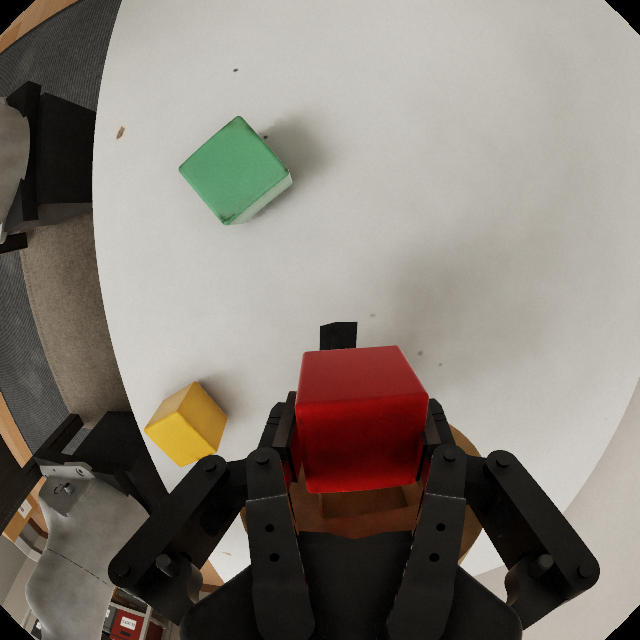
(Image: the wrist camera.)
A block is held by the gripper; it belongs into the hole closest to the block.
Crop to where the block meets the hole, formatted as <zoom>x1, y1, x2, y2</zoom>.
<zoom>280, 350, 510, 580</zoom>
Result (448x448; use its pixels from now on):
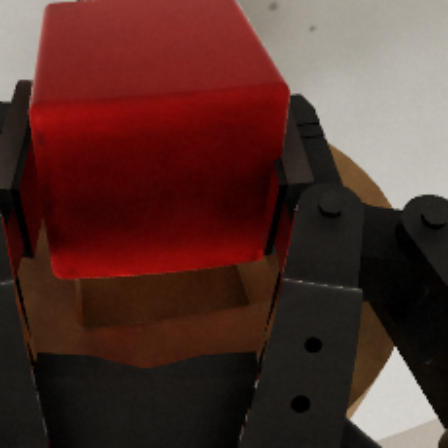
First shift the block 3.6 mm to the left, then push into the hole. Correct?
Not yet. That move goes the wrong way. Tilt the block's rear end 2° nearer to the camera, pivoting on its leading end. Twist it 3° anticlockwise, as seen from its rear end. Move the block 3.6 mm to the right. Then guide it straight in.
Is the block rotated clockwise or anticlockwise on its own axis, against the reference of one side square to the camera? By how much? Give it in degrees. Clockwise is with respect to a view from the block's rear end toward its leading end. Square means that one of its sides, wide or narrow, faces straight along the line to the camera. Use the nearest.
Anticlockwise, 6°
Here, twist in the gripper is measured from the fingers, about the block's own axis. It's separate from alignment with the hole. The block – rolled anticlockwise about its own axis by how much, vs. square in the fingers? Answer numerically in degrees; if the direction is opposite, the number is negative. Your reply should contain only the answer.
5
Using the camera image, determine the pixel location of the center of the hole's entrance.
(165, 243)
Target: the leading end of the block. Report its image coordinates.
(151, 206)
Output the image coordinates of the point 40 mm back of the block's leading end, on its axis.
(150, 69)
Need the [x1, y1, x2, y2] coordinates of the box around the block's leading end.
[53, 141, 265, 283]
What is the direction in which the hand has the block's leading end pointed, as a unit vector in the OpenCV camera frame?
[0.07, 0.95, 0.30]
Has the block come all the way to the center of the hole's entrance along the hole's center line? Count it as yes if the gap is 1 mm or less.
No
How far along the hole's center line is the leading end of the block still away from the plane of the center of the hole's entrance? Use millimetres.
15.2 mm
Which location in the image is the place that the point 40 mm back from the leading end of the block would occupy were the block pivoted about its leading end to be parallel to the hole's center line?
(147, 73)
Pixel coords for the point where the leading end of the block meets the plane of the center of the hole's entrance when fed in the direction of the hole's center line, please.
(151, 244)
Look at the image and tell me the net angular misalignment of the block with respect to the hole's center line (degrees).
2°
